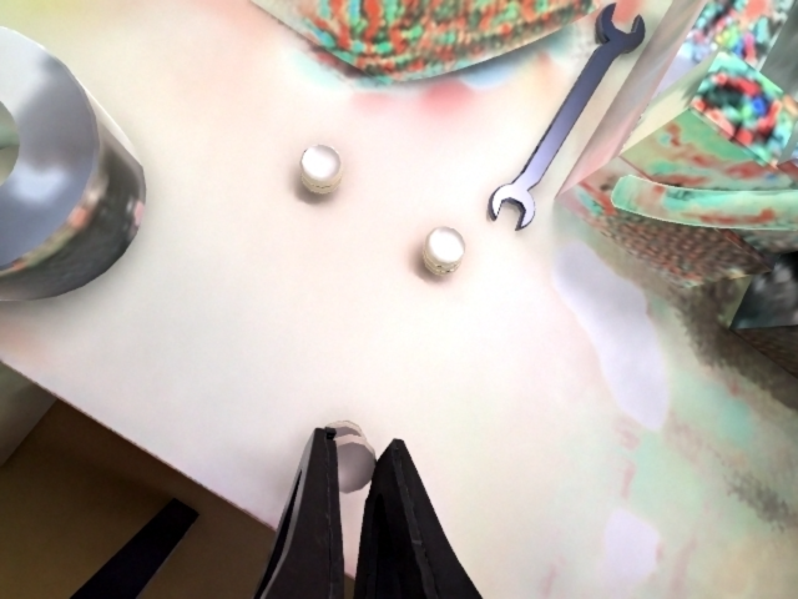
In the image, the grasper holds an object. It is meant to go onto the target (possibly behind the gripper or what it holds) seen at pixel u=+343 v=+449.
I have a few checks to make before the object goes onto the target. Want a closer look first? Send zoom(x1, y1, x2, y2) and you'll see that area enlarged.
zoom(290, 400, 420, 530)
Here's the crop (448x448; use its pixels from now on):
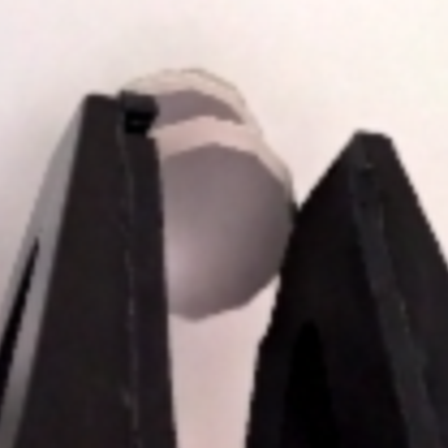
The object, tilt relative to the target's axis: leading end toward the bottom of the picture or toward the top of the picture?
Up
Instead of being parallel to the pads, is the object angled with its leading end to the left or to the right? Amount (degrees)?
0°
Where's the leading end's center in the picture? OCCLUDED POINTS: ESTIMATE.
(195, 209)
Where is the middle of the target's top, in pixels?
(181, 167)
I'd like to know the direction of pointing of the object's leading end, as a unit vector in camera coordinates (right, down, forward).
[-0.29, -0.05, 0.96]
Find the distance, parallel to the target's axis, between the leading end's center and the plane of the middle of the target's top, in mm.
Unclear from nearly end-on: about 12 to 29 mm. A look from the side would settle it.
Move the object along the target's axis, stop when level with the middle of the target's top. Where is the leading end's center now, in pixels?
(183, 166)
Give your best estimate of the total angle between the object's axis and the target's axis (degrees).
12°
